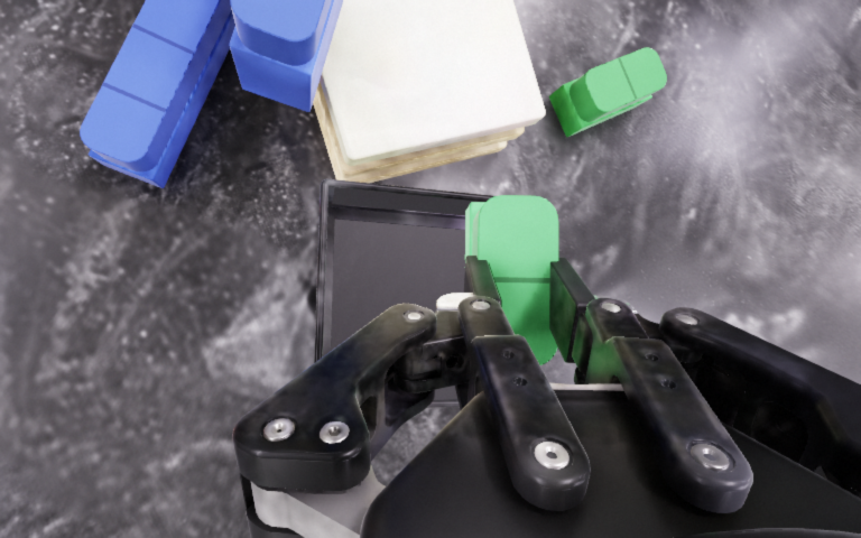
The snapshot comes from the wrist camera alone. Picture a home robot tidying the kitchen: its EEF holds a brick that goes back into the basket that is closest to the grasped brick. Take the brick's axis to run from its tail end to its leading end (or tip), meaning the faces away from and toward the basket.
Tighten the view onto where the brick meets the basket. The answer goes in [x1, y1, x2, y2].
[230, 10, 690, 470]
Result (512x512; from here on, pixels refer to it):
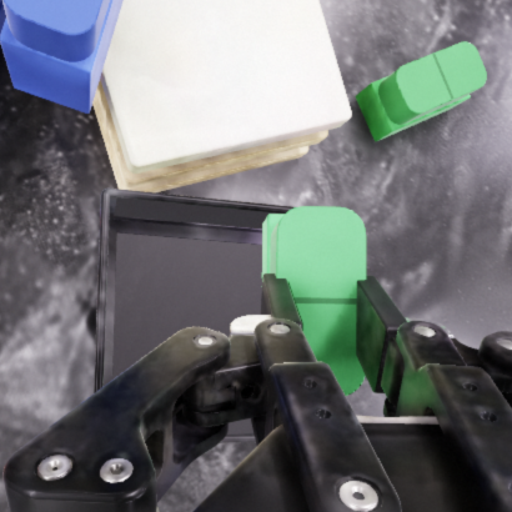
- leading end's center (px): (301, 303)
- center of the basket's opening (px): (225, 320)
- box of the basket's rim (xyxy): [98, 195, 333, 442]
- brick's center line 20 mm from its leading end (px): (311, 302)
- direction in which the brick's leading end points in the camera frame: [-0.02, 0.05, 1.00]
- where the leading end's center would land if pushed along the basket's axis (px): (268, 305)
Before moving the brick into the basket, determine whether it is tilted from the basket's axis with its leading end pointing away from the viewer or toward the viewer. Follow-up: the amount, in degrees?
away, 14 degrees
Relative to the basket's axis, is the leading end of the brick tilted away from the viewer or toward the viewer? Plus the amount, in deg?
away, 14 degrees
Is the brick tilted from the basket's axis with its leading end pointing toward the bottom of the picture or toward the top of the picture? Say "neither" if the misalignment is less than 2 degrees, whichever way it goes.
neither
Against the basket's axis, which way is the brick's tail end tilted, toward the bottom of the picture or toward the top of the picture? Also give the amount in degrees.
0 degrees
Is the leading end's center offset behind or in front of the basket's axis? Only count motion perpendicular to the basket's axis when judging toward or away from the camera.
behind
